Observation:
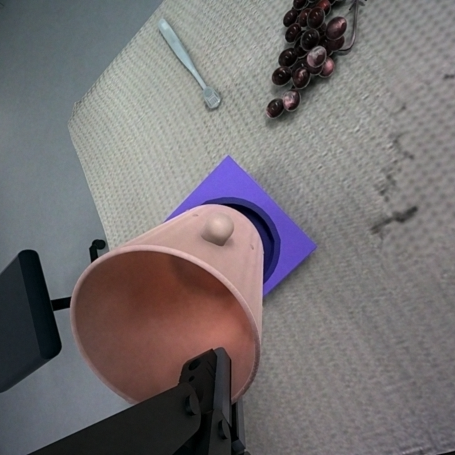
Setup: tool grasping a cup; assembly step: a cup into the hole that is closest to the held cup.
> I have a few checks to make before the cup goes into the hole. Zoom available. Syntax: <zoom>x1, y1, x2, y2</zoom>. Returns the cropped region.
<zoom>100, 160, 360, 420</zoom>
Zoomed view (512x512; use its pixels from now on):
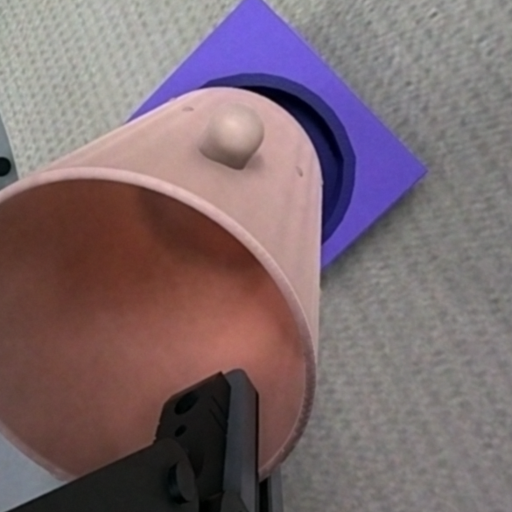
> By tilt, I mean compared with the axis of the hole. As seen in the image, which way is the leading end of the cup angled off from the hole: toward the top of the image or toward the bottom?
top
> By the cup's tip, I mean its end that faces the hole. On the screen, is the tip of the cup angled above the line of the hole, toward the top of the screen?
Yes
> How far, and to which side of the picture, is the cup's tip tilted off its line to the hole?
11° to the right
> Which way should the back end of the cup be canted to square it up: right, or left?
It should be canted right.
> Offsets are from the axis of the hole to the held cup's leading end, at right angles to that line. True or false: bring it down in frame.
True
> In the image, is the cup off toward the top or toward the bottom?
Top
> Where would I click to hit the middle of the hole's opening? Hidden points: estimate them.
(253, 174)
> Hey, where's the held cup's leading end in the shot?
(226, 179)
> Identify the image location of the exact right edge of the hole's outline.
(344, 174)
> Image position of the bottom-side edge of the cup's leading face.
(229, 263)
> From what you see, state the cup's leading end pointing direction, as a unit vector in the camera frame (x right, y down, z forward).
[0.18, -0.27, 0.95]
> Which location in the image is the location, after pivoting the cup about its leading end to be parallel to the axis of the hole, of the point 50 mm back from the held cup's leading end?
(219, 223)
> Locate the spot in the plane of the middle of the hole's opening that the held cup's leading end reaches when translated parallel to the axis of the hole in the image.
(228, 166)
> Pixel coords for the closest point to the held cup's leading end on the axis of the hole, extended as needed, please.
(254, 189)
